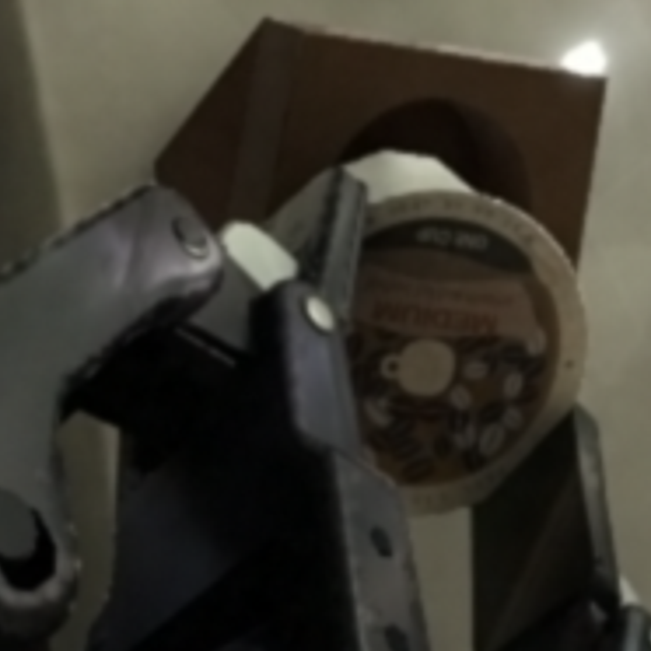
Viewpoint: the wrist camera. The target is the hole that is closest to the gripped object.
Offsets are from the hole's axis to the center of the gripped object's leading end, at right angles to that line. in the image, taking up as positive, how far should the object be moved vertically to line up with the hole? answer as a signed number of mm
+5 mm

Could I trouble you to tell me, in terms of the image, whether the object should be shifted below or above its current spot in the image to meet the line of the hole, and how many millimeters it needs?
Above, 5 mm

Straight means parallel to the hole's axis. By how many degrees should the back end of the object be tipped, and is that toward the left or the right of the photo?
9.8°, toward the right.

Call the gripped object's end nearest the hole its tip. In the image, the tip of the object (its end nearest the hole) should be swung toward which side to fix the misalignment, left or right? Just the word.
left

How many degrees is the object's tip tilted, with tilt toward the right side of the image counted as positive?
9.8°

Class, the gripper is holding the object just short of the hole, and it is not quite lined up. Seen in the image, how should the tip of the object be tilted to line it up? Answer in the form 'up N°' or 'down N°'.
down 5.5°

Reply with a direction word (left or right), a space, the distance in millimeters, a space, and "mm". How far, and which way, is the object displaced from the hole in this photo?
left 10 mm
